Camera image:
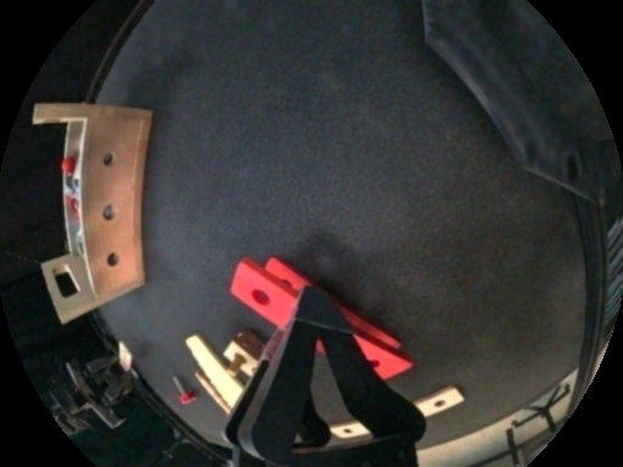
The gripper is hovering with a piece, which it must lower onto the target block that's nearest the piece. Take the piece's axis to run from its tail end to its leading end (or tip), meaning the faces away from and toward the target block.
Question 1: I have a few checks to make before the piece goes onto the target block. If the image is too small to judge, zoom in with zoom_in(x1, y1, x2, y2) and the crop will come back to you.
zoom_in(220, 167, 520, 467)
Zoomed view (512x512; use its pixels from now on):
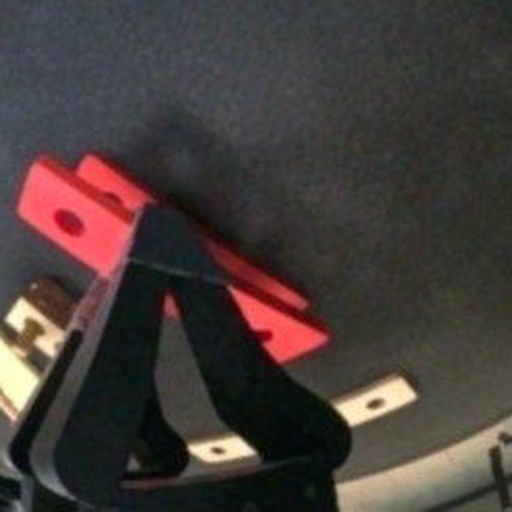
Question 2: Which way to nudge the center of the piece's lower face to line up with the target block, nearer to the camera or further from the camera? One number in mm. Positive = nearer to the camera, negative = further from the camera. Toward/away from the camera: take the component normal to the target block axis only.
-13.9
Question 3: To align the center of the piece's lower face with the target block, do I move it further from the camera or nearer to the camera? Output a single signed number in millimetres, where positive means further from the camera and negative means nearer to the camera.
13.9
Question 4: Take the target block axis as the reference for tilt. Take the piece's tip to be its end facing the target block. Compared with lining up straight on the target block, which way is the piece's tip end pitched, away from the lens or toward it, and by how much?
Toward the lens, 13°
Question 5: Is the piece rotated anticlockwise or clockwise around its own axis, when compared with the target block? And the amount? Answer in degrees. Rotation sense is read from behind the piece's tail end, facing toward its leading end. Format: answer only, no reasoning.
0°
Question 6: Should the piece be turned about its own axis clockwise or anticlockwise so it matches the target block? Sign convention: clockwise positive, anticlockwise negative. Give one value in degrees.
0
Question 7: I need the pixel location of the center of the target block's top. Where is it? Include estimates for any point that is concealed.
(183, 257)
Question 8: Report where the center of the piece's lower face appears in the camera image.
(175, 272)
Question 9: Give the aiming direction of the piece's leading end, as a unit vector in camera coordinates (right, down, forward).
[0.34, -0.43, 0.83]
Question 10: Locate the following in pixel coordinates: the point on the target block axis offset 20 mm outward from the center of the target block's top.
(169, 288)
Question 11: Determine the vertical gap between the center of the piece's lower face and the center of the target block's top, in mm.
27.0 mm
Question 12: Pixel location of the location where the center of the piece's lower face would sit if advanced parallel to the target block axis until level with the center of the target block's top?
(193, 231)
